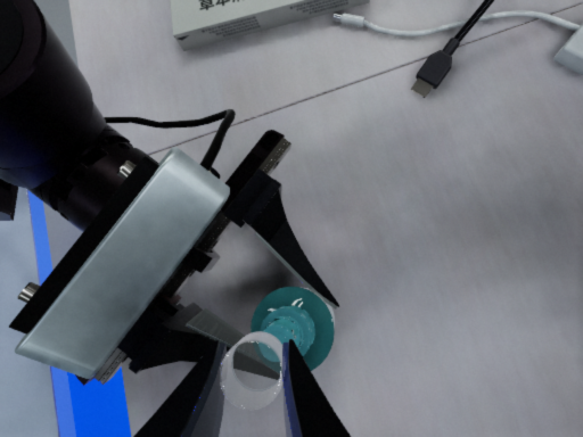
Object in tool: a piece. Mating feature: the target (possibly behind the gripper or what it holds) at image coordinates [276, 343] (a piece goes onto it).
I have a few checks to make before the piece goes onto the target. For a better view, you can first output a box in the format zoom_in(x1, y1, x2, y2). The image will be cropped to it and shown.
zoom_in(200, 317, 320, 437)
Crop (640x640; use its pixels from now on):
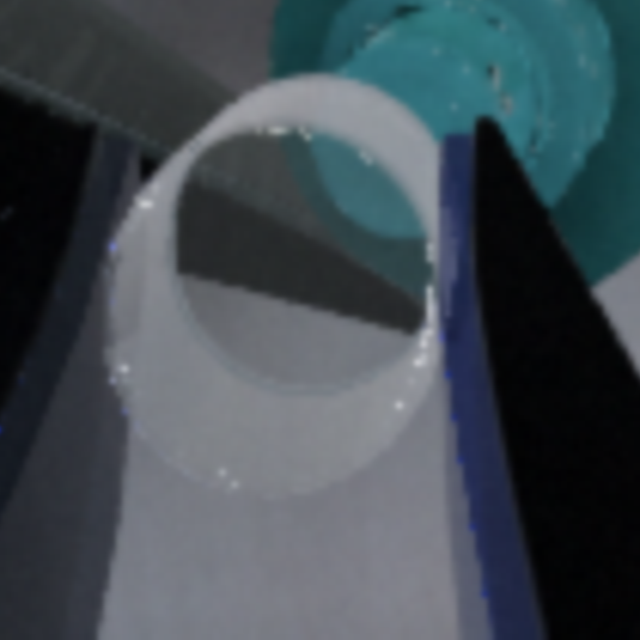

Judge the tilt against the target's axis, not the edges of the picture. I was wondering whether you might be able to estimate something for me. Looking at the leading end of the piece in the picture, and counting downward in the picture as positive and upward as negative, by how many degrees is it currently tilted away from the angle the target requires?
+3°

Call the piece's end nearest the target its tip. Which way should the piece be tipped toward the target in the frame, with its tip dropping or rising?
rising

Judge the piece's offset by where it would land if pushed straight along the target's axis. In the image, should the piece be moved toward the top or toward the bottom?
Top

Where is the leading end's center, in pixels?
(313, 231)

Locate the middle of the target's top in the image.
(404, 139)

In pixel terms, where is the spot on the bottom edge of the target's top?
(403, 243)

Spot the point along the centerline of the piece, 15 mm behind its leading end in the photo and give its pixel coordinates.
(291, 271)

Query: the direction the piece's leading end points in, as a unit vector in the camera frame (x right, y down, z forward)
[-0.01, 0.27, 0.96]

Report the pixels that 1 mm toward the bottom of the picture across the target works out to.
14.0

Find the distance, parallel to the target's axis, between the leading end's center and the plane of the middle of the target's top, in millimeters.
Hard to tell when looking along the axis: probably 4 to 19 mm. A side view would help.

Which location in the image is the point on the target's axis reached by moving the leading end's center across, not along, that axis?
(376, 164)

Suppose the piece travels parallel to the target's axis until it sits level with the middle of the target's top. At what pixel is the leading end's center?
(347, 201)
